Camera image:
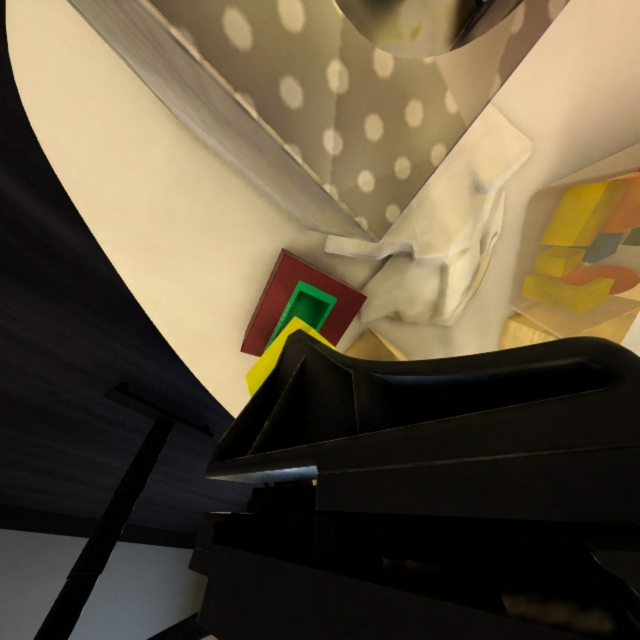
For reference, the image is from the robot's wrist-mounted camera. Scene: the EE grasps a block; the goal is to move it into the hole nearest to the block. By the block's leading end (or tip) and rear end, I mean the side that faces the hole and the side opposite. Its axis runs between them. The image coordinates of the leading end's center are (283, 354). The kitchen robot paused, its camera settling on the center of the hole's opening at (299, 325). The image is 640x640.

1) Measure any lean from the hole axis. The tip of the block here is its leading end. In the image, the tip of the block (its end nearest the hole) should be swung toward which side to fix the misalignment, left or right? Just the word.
right
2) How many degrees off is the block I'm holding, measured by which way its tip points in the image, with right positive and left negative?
-17°
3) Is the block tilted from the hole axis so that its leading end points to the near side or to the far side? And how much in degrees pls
far side, 7°
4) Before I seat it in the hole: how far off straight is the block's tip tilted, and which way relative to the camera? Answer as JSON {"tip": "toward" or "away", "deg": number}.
{"tip": "away", "deg": 7}
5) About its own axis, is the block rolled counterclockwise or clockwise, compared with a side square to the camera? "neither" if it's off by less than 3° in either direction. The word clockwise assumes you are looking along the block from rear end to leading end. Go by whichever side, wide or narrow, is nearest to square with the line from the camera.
counterclockwise
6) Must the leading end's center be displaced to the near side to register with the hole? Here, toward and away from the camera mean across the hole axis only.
yes
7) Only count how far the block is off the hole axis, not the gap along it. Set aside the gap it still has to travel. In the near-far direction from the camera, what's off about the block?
It's too far from the camera.
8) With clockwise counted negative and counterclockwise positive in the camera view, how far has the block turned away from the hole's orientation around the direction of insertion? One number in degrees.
-19°
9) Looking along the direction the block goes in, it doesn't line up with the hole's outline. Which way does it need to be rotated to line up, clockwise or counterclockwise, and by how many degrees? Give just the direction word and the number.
counterclockwise 19
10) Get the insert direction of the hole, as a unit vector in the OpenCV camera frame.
[-0.22, -0.45, 0.87]
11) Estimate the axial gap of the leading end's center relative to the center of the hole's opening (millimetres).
25 mm
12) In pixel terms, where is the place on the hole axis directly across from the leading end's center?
(303, 340)
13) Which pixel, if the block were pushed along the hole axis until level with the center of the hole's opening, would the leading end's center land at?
(282, 337)
